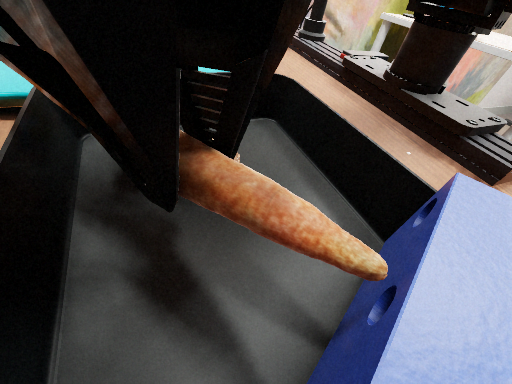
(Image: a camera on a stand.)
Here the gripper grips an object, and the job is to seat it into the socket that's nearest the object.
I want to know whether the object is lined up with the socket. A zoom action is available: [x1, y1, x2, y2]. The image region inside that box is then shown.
[260, 140, 470, 350]
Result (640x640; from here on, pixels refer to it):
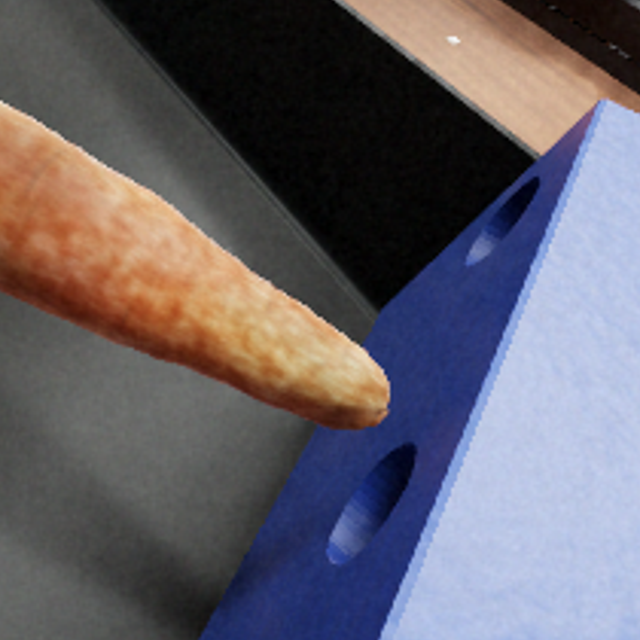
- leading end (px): (389, 412)
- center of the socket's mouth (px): (370, 502)
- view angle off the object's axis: 78.4°
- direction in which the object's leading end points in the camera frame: [0.82, 0.42, -0.38]
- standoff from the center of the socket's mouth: 3 mm
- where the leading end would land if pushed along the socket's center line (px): (422, 436)
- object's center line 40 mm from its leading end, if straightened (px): (54, 180)
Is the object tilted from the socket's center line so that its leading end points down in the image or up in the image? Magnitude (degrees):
up, 7.8°
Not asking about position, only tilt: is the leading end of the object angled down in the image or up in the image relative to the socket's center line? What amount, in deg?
up, 7.8°
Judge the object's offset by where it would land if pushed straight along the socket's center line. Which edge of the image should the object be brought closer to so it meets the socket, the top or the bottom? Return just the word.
bottom
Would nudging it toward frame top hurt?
Yes
